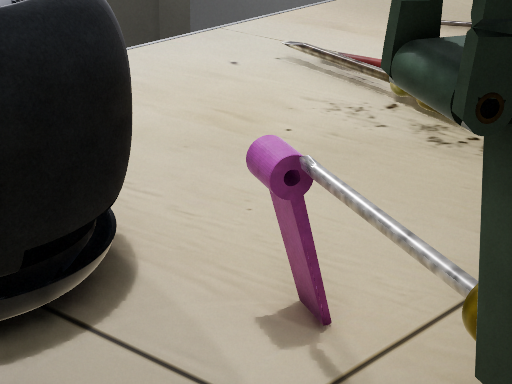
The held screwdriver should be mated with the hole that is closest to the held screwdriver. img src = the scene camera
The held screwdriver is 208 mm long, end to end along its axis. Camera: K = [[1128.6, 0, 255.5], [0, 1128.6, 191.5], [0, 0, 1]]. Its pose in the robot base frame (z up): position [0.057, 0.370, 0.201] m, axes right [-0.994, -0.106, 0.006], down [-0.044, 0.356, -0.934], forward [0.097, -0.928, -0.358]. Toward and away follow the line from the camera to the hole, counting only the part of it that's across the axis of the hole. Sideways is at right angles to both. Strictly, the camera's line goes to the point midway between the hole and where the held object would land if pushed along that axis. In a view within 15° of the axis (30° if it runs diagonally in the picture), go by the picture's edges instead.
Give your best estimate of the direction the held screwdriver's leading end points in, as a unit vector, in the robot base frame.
[0.46, -0.89, -0.01]

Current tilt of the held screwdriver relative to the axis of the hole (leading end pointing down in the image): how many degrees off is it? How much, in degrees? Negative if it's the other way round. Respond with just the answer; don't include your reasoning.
0

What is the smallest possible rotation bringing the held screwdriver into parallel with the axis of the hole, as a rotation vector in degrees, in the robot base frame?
[0, 0, 0]

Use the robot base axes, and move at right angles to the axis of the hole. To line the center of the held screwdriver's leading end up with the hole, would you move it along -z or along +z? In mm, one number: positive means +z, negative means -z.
-7.3
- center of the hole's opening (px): (292, 177)
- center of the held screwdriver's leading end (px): (301, 158)
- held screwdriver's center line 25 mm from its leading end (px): (330, 180)
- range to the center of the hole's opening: 40.1 cm
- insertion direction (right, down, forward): [-0.36, -0.34, 0.87]
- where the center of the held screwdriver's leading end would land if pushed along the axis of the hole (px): (300, 157)
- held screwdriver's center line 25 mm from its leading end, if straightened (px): (330, 181)
